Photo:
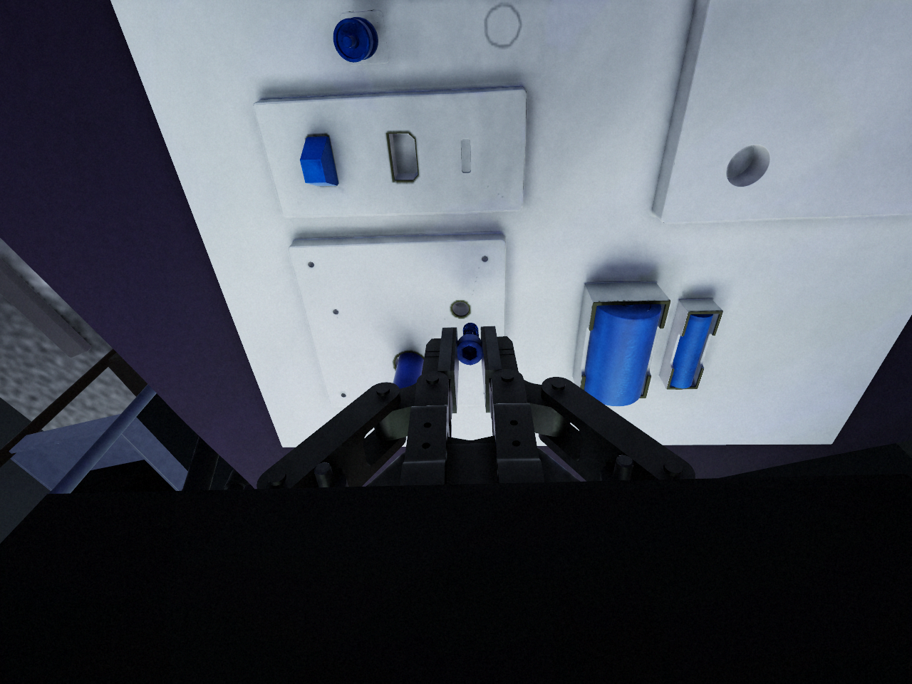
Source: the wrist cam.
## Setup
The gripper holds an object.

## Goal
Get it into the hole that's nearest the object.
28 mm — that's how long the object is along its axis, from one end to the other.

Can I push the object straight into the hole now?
No. Tilt the object's tail end 11 degrees away from the camera, pivoting on its leading end. Move the object 5.5 mm left. Then push it straight in.
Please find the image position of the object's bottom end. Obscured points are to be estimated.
[470, 329]
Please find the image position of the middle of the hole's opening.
[460, 309]
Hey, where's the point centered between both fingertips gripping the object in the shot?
[469, 352]
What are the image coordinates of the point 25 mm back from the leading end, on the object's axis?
[469, 350]
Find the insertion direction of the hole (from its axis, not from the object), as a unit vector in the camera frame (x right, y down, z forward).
[0.04, -0.57, 0.82]
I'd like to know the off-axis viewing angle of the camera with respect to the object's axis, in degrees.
22 degrees
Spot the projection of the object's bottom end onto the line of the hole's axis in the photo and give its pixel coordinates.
[459, 329]
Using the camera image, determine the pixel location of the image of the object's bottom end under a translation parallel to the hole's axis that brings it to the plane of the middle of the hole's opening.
[470, 309]
